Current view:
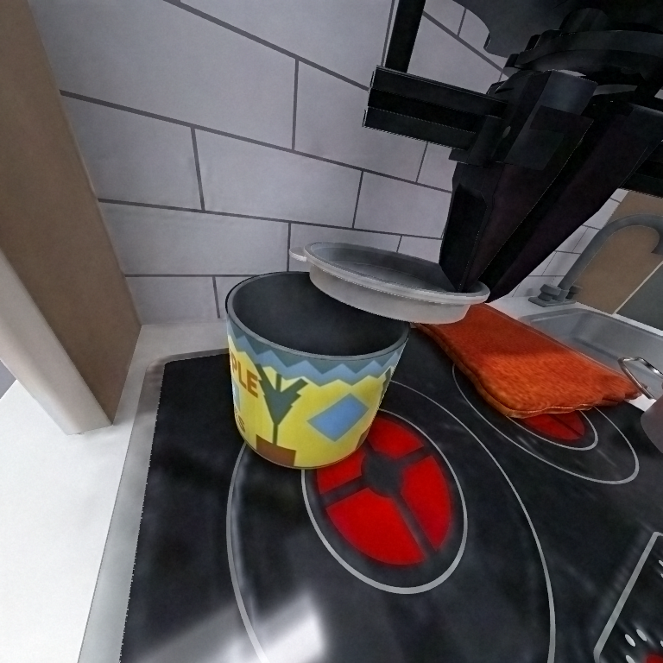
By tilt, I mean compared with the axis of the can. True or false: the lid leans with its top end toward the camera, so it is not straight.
False
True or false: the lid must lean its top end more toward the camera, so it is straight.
True
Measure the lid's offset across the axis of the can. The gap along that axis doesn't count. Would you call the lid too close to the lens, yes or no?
No
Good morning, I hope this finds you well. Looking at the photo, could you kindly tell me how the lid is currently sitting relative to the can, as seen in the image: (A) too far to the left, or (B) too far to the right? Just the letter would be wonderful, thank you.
B
